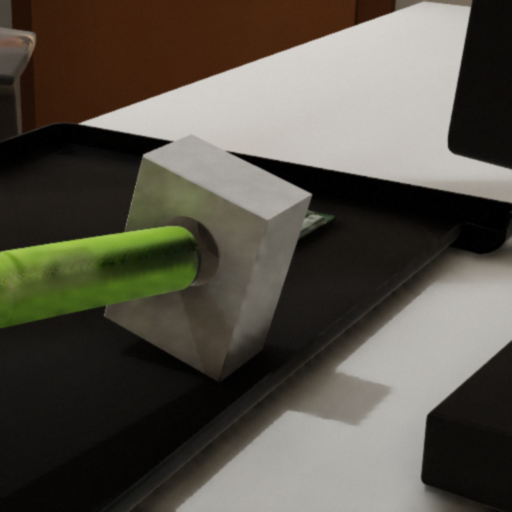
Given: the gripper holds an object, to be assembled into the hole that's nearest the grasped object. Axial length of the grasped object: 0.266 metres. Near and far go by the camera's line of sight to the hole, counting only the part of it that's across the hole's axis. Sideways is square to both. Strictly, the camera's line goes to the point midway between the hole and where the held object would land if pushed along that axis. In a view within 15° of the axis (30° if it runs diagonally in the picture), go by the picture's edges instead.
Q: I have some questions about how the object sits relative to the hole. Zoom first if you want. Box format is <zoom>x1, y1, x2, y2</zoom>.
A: <zoom>0, 130, 310, 440</zoom>
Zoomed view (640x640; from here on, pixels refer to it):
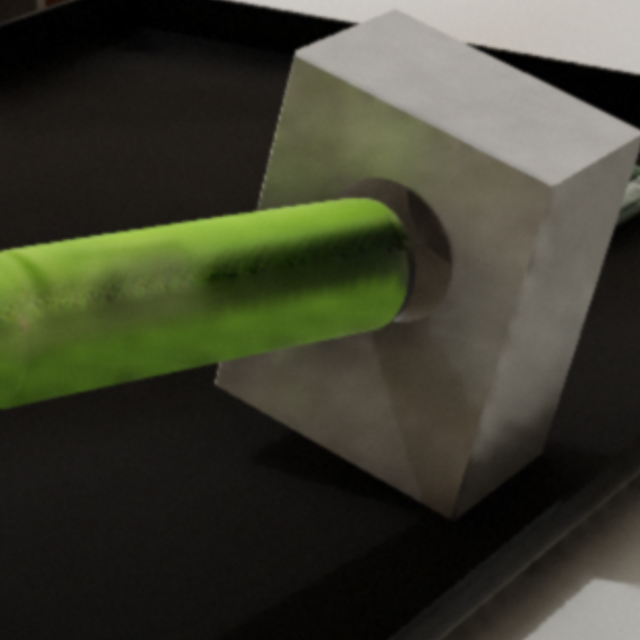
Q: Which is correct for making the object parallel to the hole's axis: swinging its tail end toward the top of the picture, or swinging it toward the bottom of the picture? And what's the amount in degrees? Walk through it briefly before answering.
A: Leading end at (372, 261)
50 mm back along its center line: (106, 310)
If it were straight, that would be at (160, 382)
The difference has a component of 89.4 px toward the top of the picture
At about 7.9 px/mm, that's 89.4 / 7.9 = 11.3 mm
Its tail end leans asin(11.3 / 50) = 13° that way, so its leading end points toward the bottom of the picture
=> down, 13°
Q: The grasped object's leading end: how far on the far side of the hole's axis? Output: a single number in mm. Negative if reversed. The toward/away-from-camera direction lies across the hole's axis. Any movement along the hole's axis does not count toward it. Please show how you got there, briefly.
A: Leading end at (372, 261), hole at (387, 250)
Gap along the axis ≈ 2.5 mm
Pushed straight in, it lands at (381, 256)
Its miss has a component of 8.2 px to the far side
Scale that way ≈ 5.53 px/mm
Offset = 8.2 / 5.53 = 1.5 mm
=> 1.5
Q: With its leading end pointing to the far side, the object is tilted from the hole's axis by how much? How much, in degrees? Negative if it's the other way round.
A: -4
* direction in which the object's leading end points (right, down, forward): [0.63, -0.12, 0.77]
